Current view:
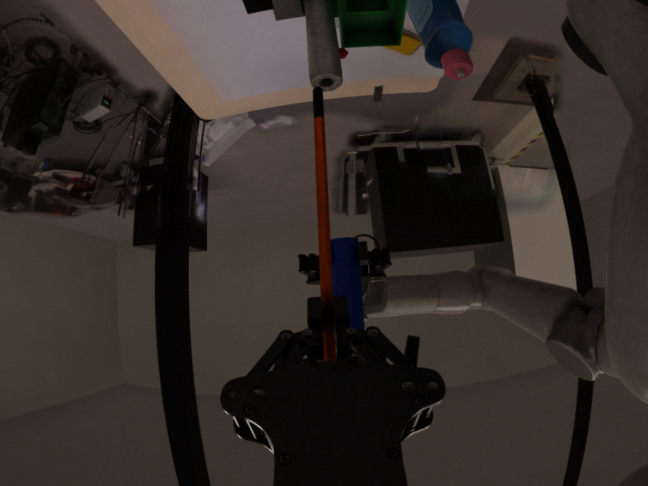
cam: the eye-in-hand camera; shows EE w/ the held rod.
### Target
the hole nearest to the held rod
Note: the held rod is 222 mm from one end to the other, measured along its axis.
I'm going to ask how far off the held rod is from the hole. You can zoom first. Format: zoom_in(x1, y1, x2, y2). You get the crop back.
zoom_in(250, 30, 350, 130)
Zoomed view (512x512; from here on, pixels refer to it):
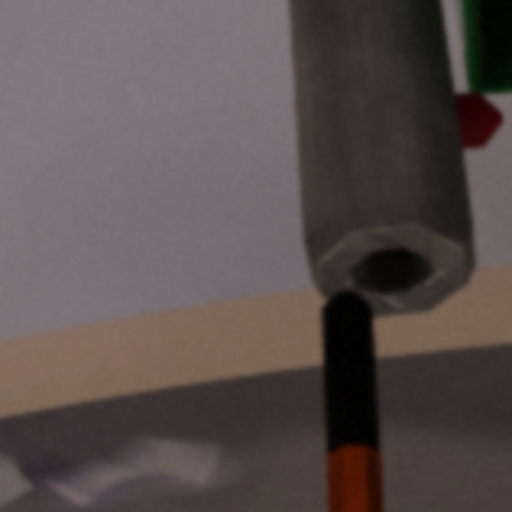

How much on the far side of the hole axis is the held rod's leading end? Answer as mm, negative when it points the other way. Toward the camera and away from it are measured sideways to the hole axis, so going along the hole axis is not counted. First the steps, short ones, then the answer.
Leading end at [346, 298], hole at [393, 273]
Gap along the axis ≈ 7.0 mm
Pushed straight in, it lands at [343, 260]
Its miss has a component of 17.0 px nearer to the camera
Scale that way ≈ 4.25 px/mm
Offset = 17.0 / 4.25 = 4.0 mm
Final answer: -4.0
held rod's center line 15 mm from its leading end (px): [350, 382]
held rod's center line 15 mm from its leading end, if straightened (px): [353, 383]
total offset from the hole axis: 7.9 mm
